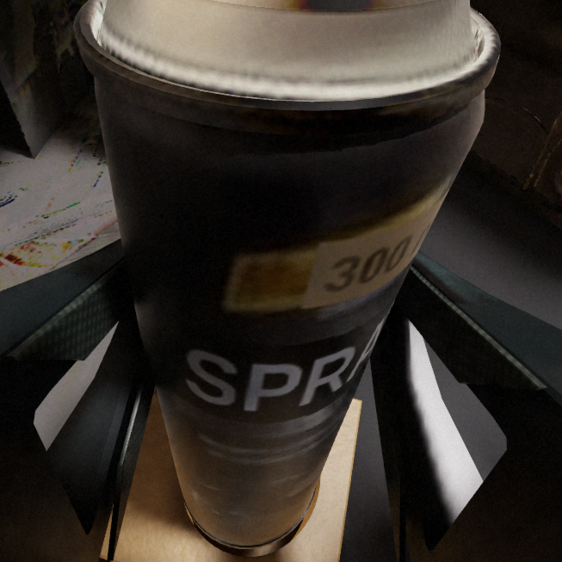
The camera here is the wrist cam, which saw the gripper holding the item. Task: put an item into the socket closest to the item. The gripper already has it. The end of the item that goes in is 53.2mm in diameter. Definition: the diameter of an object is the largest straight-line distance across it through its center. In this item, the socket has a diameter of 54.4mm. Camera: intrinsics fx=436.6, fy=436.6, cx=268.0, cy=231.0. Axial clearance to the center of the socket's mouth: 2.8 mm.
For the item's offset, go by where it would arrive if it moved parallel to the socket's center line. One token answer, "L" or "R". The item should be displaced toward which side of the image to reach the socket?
R

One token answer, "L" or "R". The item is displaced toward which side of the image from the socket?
L

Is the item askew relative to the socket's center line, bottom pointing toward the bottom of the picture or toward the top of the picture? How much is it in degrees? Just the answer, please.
Down, 6°
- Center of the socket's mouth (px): (251,468)
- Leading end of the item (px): (249,464)
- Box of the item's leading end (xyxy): [179, 397, 316, 549]
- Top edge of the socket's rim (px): (252,397)
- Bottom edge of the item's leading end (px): (247,549)
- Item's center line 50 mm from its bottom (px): (255,406)
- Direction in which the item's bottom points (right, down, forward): [-0.07, 0.72, 0.69]
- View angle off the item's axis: 18°
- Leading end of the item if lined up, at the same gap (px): (251,467)
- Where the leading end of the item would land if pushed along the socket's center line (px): (249,466)
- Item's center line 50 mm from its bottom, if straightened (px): (254,425)
